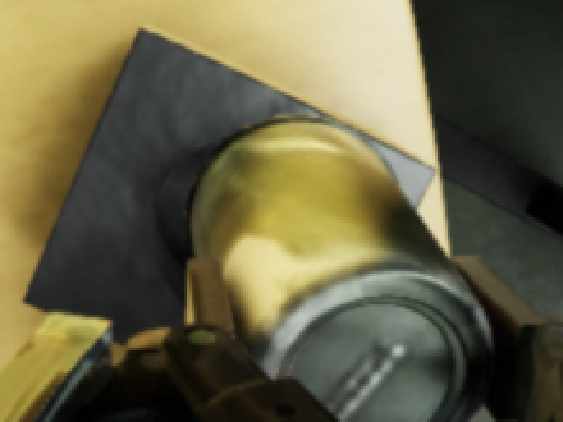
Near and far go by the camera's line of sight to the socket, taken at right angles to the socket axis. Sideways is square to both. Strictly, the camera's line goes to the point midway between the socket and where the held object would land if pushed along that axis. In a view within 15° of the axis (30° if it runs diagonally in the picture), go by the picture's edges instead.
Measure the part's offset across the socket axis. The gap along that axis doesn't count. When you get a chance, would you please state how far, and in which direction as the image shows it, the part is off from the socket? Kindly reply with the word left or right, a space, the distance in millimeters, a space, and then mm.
right 14 mm

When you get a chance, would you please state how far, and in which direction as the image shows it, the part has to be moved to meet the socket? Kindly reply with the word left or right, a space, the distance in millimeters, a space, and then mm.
left 14 mm

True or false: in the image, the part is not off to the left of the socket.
True

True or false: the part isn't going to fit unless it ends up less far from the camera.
False

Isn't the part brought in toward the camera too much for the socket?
Yes

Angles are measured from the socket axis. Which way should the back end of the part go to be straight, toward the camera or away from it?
Toward the camera, by 3°.

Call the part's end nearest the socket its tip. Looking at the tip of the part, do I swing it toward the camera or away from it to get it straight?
Away
